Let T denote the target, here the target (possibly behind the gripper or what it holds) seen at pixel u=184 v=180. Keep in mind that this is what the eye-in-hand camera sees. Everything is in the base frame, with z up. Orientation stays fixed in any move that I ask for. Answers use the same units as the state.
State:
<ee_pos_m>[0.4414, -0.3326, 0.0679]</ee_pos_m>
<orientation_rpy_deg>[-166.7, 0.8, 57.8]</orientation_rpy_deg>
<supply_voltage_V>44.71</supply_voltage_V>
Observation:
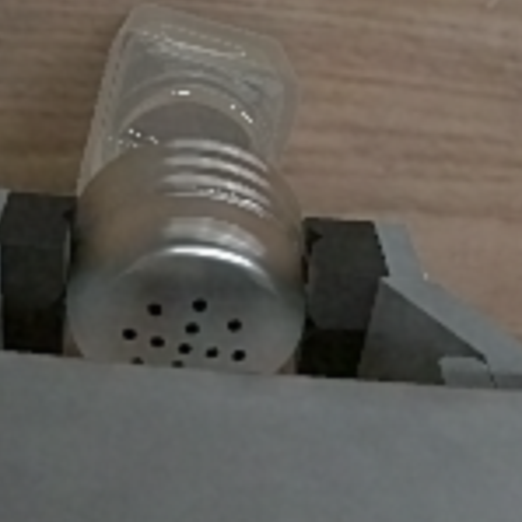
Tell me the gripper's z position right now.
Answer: 0.0679
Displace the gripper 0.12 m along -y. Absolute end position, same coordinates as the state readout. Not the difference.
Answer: [0.4414, -0.4526, 0.0679]
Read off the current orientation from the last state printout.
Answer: [-166.7, 0.8, 57.8]
